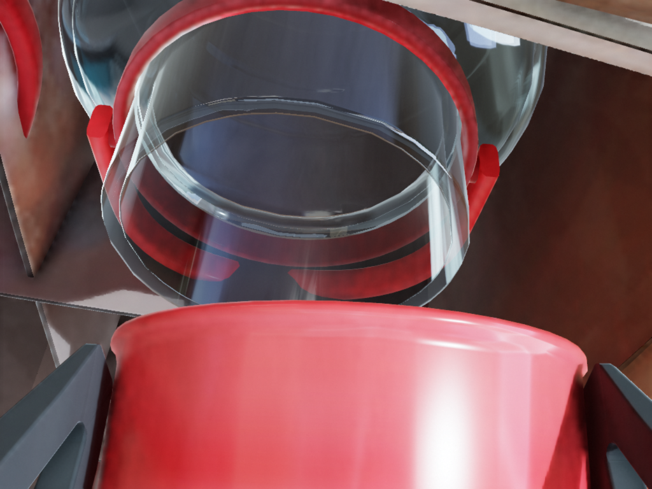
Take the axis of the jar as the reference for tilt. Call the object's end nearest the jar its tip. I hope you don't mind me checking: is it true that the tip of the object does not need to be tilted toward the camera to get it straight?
Yes
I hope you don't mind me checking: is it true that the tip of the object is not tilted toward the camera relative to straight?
No
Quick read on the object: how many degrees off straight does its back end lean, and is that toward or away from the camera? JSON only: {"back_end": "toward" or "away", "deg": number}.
{"back_end": "away", "deg": 18}
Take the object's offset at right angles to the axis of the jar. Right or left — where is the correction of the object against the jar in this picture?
Left
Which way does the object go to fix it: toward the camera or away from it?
Toward the camera, 3.3 mm.
